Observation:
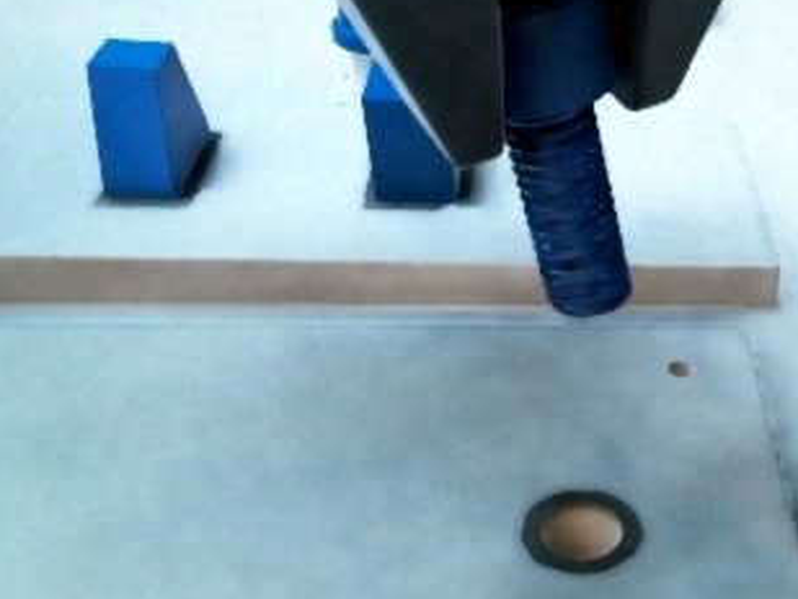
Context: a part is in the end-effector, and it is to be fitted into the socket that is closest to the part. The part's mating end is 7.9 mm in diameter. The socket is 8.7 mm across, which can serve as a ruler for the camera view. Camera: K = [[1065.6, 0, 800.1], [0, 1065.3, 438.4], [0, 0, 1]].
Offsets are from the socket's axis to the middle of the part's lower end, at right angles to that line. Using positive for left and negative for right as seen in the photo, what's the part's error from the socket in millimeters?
-0.7 mm
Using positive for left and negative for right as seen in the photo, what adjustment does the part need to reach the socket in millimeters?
+0.7 mm
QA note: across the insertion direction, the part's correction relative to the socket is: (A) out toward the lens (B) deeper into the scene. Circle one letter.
A
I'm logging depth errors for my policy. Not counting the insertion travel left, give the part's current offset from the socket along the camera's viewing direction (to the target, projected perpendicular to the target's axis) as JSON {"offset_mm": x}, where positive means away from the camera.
{"offset_mm": 2.7}
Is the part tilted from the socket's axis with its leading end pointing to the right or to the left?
Right
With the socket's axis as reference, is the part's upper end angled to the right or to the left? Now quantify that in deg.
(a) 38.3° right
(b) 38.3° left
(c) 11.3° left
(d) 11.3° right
c
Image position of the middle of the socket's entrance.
(582, 530)
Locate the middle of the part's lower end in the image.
(590, 293)
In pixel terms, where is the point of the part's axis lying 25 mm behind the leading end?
(527, 26)
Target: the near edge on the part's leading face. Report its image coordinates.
(590, 317)
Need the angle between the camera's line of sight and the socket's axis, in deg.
43.7°
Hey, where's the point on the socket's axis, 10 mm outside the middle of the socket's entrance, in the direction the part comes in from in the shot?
(582, 463)
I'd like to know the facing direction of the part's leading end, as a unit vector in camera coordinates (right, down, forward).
[0.06, 0.74, 0.66]
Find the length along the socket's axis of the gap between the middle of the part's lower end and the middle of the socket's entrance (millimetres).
29.2 mm
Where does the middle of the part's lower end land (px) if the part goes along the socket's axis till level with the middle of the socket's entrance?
(589, 512)
